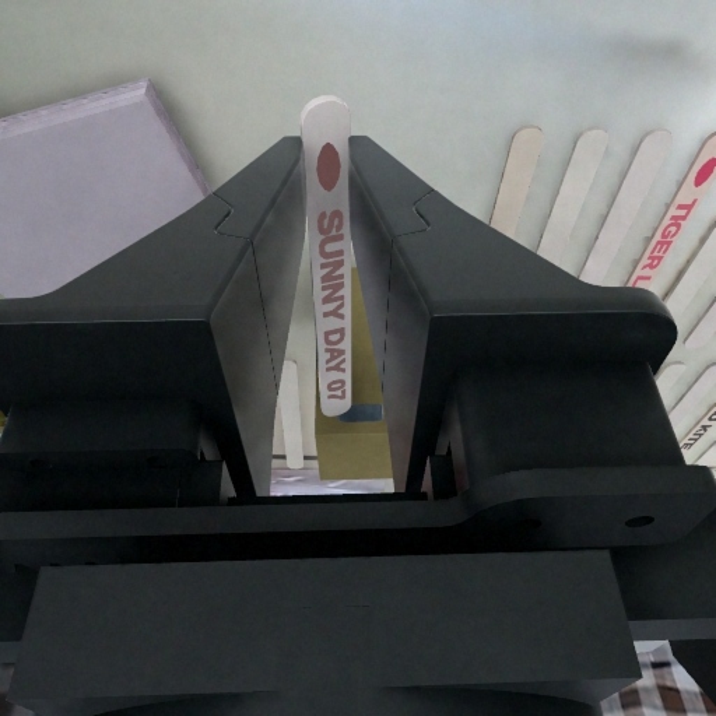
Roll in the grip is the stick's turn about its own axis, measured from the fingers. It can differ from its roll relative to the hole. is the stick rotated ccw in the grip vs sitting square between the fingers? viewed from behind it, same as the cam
yes
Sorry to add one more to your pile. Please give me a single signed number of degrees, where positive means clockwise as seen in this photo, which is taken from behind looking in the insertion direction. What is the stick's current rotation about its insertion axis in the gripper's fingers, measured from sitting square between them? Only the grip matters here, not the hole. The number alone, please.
-15
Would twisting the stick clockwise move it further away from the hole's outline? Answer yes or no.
No
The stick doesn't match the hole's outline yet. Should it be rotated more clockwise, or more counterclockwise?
It should be rotated more clockwise.
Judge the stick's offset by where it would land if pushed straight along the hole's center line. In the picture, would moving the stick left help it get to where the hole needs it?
No
